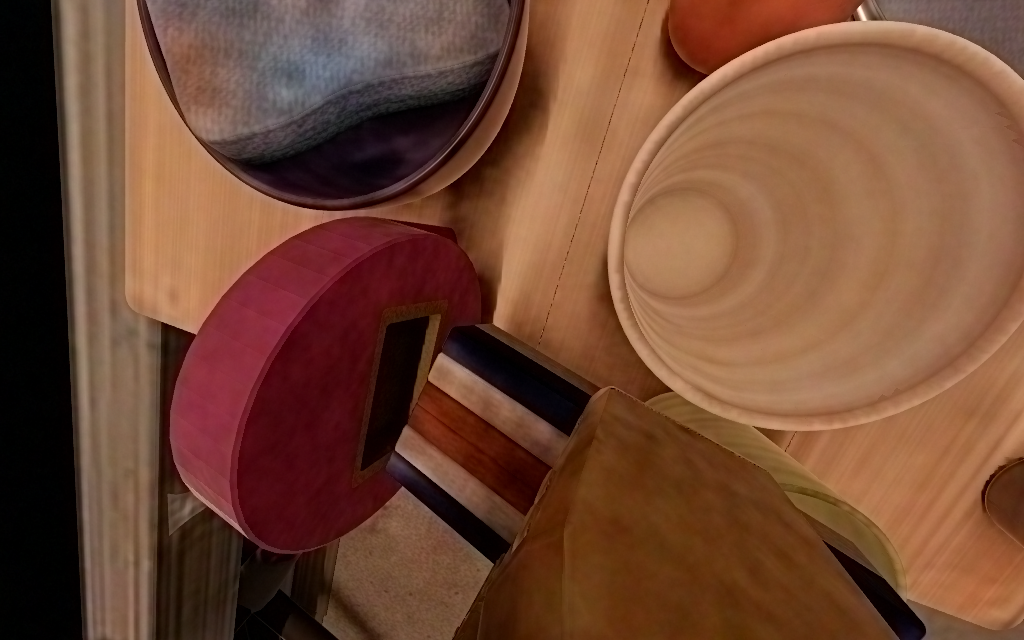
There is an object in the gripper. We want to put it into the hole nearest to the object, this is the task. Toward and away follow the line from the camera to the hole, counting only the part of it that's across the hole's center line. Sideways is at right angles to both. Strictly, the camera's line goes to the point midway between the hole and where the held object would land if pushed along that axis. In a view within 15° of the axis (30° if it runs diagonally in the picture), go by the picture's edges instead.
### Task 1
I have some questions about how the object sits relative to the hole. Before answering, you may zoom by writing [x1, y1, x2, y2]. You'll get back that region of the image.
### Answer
[280, 120, 680, 520]
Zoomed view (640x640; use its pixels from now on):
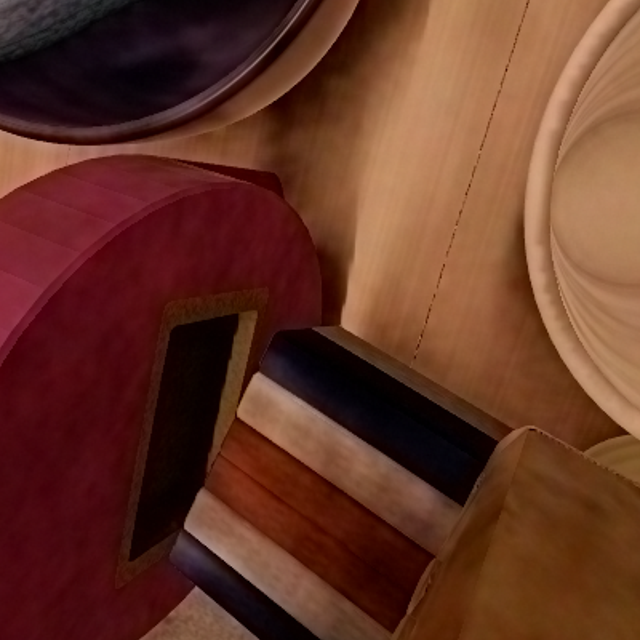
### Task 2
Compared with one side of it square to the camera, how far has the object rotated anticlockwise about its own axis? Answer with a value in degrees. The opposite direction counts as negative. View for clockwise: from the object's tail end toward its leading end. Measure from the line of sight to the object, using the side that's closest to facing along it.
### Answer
29
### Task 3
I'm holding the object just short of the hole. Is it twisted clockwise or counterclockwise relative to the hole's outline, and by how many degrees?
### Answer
Clockwise, 6 degrees.
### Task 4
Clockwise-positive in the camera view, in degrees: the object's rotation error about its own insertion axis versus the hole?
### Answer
6°
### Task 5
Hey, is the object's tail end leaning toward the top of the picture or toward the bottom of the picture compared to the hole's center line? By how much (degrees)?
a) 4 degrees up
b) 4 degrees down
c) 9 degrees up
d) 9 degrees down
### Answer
d
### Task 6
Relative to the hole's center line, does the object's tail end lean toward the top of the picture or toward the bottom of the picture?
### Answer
down
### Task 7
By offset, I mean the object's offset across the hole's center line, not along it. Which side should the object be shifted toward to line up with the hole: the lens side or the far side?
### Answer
the far side
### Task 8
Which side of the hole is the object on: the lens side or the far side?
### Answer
the lens side
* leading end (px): (256, 434)
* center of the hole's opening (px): (196, 429)
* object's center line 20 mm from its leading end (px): (325, 485)
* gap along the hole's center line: 18 mm
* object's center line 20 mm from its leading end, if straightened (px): (332, 471)
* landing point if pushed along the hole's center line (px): (194, 405)
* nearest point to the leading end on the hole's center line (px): (256, 459)
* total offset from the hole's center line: 8 mm
